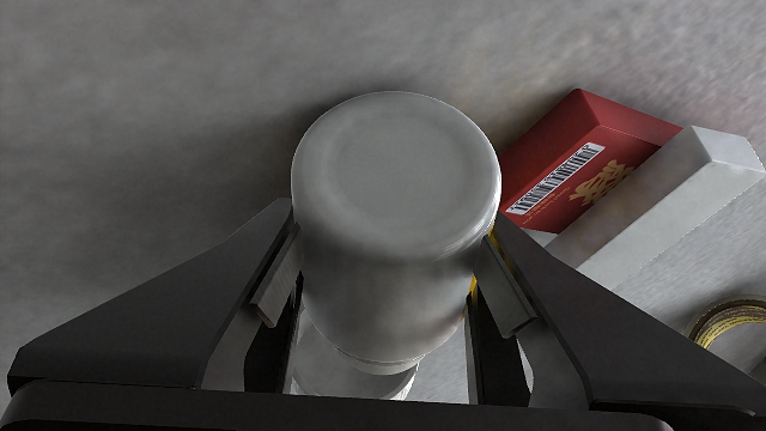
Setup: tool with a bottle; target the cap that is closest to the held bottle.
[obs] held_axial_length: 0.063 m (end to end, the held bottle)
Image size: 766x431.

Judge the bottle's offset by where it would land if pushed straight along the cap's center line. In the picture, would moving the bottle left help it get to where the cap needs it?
Yes
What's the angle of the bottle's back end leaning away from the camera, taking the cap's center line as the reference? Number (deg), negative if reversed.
1
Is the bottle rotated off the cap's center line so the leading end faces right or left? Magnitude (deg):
0°
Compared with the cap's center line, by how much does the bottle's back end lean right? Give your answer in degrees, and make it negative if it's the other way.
0
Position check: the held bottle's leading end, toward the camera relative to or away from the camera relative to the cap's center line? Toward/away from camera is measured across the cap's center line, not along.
away
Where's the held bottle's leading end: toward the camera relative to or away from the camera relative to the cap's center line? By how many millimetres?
away, 2.5 mm
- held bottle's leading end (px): x=382, y=324
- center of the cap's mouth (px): x=353, y=343
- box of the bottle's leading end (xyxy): [328, 277, 435, 375]
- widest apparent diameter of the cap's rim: 125 px
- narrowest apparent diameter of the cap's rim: 116 px
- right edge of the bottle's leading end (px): x=435, y=328
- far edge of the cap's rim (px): x=358, y=287
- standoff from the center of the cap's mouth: 6.4 mm
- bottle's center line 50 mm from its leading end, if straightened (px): x=394, y=210
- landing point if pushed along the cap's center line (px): x=380, y=335
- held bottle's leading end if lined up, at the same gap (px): x=353, y=332
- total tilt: 1°
